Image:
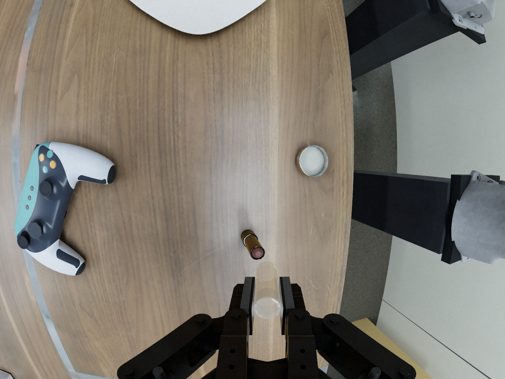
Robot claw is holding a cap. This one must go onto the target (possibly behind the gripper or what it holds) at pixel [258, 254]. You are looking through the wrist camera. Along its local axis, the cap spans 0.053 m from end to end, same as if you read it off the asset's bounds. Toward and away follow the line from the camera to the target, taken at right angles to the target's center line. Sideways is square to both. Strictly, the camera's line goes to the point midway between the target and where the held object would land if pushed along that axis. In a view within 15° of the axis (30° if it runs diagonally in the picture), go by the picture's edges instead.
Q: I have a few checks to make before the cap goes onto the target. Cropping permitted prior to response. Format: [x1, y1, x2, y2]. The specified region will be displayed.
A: [200, 200, 300, 300]
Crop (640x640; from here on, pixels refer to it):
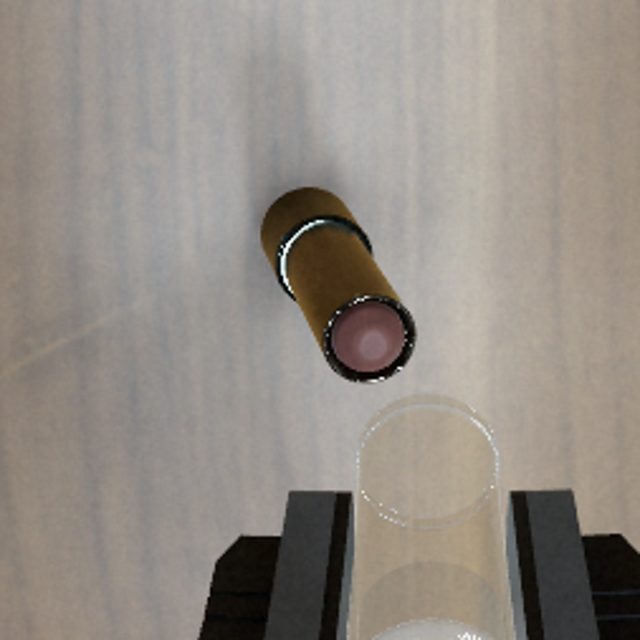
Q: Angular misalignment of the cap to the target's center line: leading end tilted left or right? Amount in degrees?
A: right, 12 degrees
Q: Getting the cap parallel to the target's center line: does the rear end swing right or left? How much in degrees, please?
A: right, 12 degrees
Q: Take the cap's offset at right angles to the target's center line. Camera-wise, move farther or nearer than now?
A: Farther
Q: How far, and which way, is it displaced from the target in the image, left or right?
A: 1.4 mm left
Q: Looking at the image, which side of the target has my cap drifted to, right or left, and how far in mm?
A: Left, 1.4 mm
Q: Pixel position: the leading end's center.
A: (427, 457)
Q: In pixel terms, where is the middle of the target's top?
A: (374, 346)
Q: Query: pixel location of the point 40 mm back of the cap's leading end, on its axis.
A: (430, 627)
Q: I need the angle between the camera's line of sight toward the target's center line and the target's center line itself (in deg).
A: 24 degrees
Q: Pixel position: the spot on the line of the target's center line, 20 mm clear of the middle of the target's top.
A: (403, 396)
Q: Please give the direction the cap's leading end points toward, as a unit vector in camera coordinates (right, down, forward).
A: [0.04, -0.14, 0.99]
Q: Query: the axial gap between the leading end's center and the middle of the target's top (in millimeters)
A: 46.7 mm
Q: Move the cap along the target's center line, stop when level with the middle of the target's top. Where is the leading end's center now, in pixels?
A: (354, 330)
